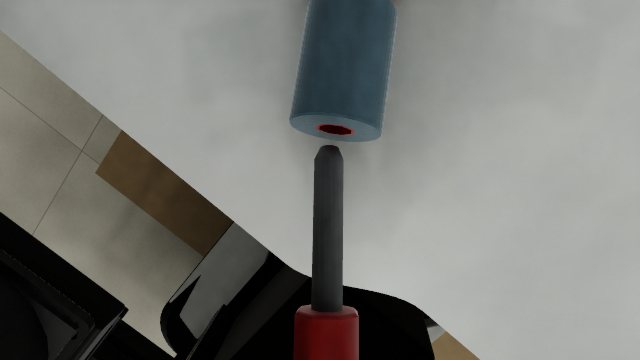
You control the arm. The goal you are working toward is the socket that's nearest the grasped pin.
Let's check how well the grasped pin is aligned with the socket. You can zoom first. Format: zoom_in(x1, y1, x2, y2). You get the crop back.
zoom_in(220, 110, 410, 300)
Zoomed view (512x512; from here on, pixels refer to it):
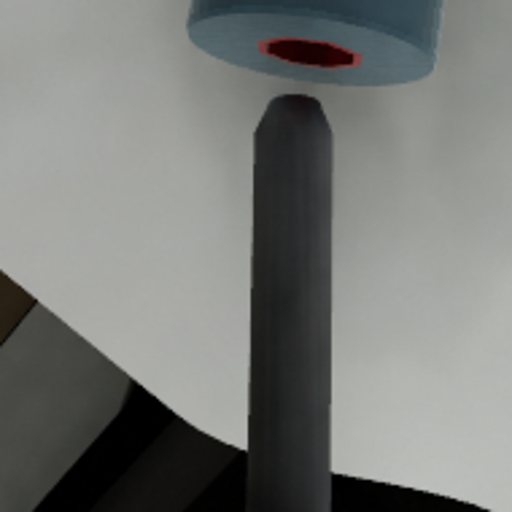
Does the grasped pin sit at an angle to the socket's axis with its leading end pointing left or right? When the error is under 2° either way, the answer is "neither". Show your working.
Leading end at (294, 99)
30 mm back along its center line: (290, 394)
If it were straight, that would be at (251, 390)
The difference has a component of 39.1 px right
At about 10.05 px/mm, that's 39.1 / 10.05 = 3.9 mm
Its rear end leans asin(3.9 / 30) = 7° that way, so its leading end points left
=> Left
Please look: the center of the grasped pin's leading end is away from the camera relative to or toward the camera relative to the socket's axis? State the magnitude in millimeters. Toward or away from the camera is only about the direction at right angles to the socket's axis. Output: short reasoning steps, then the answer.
Leading end at (294, 99), socket at (309, 53)
Gap along the axis ≈ 4.1 mm
Pushed straight in, it lands at (300, 61)
Its miss has a component of 9.3 px away from the camera
Scale that way ≈ 2.45 px/mm
Offset = 9.3 / 2.45 = 3.8 mm
=> 3.8 mm away
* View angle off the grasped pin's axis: 75°
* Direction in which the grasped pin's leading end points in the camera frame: [0.02, -0.99, 0.16]
